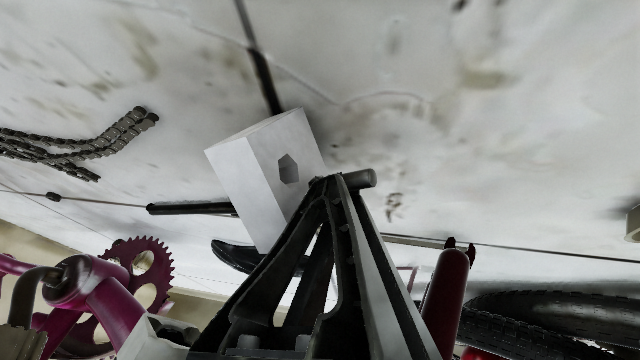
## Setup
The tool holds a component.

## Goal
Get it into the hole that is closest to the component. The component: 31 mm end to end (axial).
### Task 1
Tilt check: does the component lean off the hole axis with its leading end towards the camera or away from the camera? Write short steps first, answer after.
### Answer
Leading end at (313, 188)
30 mm back along its center line: (370, 177)
If it were straight, that would be at (372, 179)
The difference has a component of 1.9 px towards the camera
At about 0.82 px/mm, that's 1.9 / 0.82 = 2.3 mm
Its back end leans asin(2.3 / 30) = 4° that way, so its leading end points away from the camera
Answer: Away

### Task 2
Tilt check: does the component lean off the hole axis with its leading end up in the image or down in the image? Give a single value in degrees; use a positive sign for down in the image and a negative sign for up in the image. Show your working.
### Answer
Leading end at (313, 188)
30 mm back along its center line: (370, 177)
If it were straight, that would be at (372, 179)
The difference has a component of 1.9 px up in the image
At about 2.35 px/mm, that's 1.9 / 2.35 = 0.8 mm
Its back end leans asin(0.8 / 30) = 2° that way, so its leading end points down in the image
Answer: 2

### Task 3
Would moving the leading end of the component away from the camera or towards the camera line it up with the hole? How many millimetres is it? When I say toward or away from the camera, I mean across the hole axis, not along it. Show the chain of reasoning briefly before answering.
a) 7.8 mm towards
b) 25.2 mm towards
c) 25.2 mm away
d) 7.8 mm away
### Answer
Leading end at (313, 188), hole at (289, 171)
Gap along the axis ≈ 6.9 mm
Pushed straight in, it lands at (302, 190)
Its miss has a component of 9.4 px away from the camera
Scale that way ≈ 1.2 px/mm
Offset = 9.4 / 1.2 = 7.8 mm
Answer: a
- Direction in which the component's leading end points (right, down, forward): [-0.80, 0.17, 0.57]
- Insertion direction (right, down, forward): [-0.85, 0.15, 0.51]
